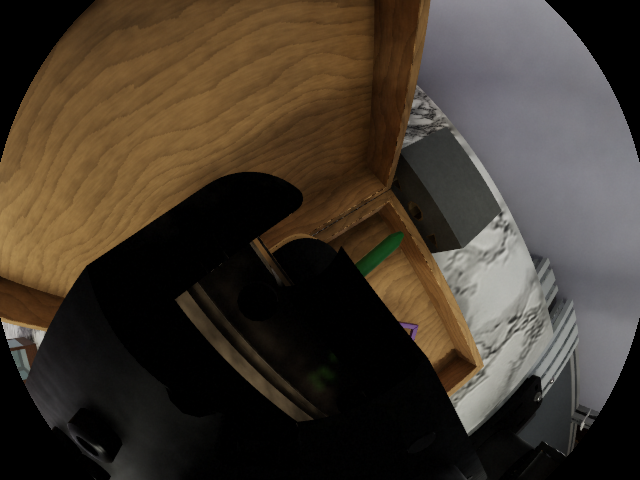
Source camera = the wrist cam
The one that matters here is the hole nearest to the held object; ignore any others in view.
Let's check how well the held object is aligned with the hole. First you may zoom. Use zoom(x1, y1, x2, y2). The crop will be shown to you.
zoom(360, 170, 460, 270)
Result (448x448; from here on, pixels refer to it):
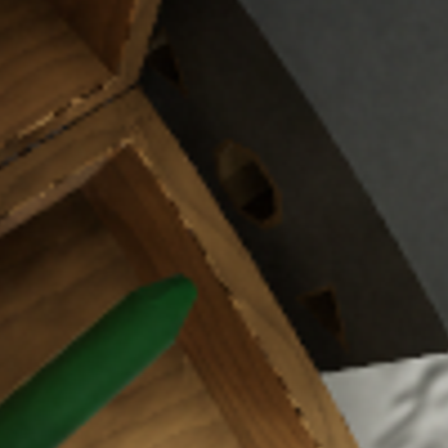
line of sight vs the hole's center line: 60.6°
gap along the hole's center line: 15.5 mm

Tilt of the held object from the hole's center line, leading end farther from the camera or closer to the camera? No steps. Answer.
farther

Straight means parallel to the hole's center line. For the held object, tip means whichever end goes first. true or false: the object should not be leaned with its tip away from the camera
true

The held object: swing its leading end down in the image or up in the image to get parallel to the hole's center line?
down

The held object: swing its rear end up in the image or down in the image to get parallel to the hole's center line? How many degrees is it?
up, 5.9°
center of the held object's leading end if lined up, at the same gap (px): [163, 242]
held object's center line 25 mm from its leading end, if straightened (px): [36, 387]
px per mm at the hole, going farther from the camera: 3.5
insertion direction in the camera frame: [0.85, -0.53, 0.09]
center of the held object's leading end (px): [186, 284]
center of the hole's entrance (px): [247, 185]
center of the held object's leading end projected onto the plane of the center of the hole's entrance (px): [269, 225]
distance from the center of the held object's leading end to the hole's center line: 6.5 mm
